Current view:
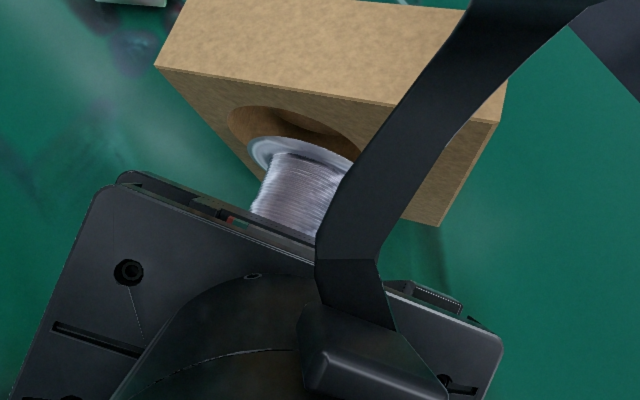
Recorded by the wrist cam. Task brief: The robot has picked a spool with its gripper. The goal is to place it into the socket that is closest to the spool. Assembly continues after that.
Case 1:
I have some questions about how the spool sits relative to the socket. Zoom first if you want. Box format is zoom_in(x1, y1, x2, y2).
zoom_in(150, 0, 490, 340)
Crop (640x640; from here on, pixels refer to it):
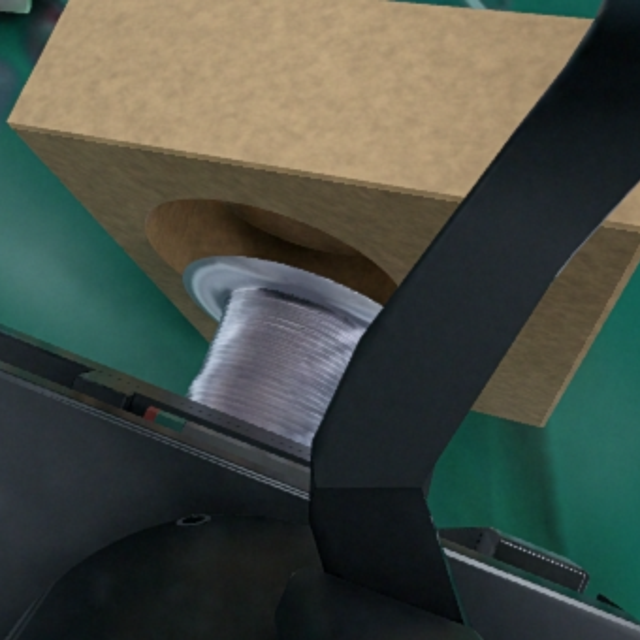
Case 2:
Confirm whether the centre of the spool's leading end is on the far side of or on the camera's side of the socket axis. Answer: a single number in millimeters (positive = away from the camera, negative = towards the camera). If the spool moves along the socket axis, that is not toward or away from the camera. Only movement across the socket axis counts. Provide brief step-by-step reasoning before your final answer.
Leading end at (305, 324), socket at (274, 276)
Gap along the axis ≈ 6.9 mm
Pushed straight in, it lands at (313, 300)
Its miss has a component of 9.4 px away from the camera
Scale that way ≈ 1.42 px/mm
Offset = 9.4 / 1.42 = 6.6 mm
Answer: 6.6
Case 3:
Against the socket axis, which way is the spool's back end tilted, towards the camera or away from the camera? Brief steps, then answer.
If it were straight, the spool would be seen about 71° from end-on
It's seen about 70° from end-on
Its back end leans 71 - 70 = 1° towards the camera, so its leading end points away from the camera
Answer: Towards
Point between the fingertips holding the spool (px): (232, 510)
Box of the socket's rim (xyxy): [144, 198, 405, 333]
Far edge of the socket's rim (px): (264, 317)
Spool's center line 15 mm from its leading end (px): (284, 375)
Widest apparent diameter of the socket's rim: 276 px
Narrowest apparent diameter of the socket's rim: 101 px
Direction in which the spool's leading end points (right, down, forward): [0.34, -0.90, 0.28]
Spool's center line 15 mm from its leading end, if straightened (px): (287, 377)
